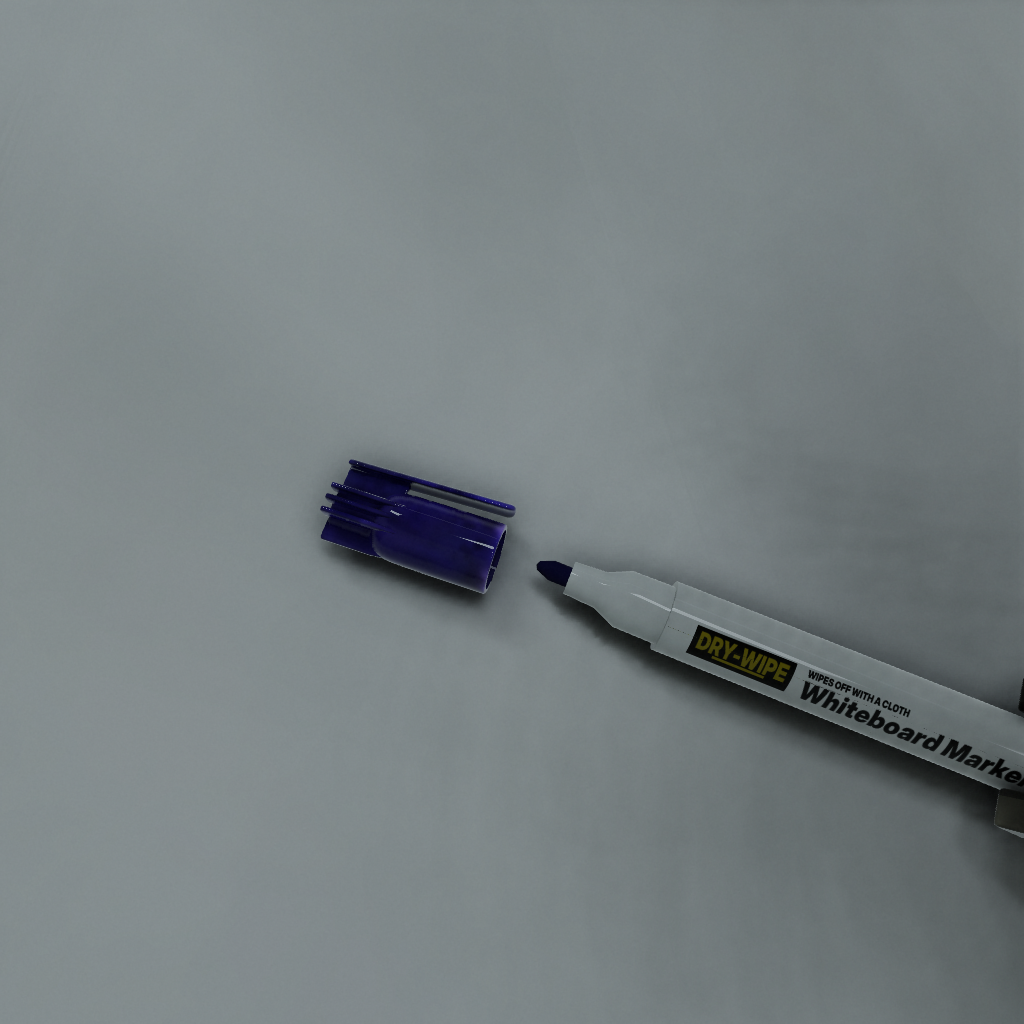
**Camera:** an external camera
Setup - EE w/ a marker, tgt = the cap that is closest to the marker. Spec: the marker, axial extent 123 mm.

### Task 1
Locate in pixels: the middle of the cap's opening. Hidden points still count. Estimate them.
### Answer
(495, 559)
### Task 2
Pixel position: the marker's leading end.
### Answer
(536, 564)
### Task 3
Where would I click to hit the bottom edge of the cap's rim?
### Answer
(485, 589)
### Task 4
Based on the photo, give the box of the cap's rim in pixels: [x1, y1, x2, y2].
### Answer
[485, 530, 505, 589]
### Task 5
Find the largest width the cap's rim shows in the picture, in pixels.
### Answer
62
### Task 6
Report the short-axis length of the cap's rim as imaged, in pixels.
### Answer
6
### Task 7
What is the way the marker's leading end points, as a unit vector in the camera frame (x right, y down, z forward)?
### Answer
[-0.92, -0.36, 0.12]
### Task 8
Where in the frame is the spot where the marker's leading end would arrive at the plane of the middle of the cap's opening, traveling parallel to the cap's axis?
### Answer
(498, 551)
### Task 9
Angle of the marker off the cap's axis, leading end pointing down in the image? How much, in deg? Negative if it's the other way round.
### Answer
-3.5
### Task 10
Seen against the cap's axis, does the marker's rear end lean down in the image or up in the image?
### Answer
Down
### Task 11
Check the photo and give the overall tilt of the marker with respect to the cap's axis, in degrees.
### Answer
3.7
